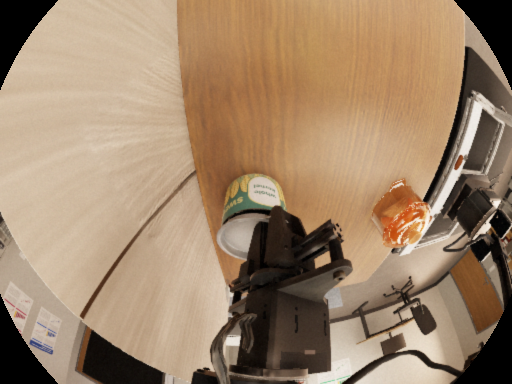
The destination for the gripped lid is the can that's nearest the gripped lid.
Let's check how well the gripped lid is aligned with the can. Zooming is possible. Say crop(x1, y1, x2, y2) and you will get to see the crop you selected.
crop(180, 160, 330, 310)
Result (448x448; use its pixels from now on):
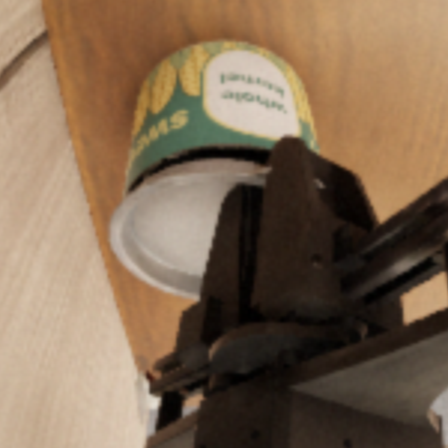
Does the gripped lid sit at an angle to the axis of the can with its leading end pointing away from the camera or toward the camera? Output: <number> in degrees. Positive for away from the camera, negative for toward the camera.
-4
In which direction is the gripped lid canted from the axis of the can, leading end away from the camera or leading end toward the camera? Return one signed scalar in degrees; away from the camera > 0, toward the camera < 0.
-4
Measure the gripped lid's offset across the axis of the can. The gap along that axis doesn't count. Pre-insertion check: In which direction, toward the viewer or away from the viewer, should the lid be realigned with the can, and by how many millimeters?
Away from the viewer, 5 mm
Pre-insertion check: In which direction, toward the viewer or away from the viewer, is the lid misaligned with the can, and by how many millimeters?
Toward the viewer, 5 mm
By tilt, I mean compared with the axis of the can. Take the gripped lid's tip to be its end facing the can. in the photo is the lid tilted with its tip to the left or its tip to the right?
right
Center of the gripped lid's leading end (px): (225, 225)
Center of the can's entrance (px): (226, 221)
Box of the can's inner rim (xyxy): [127, 147, 326, 277]
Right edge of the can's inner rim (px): (326, 216)
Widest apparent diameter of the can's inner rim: 200 px
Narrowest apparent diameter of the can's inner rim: 130 px
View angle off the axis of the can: 49°
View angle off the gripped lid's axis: 54°
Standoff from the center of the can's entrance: 6 mm
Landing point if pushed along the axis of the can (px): (224, 211)
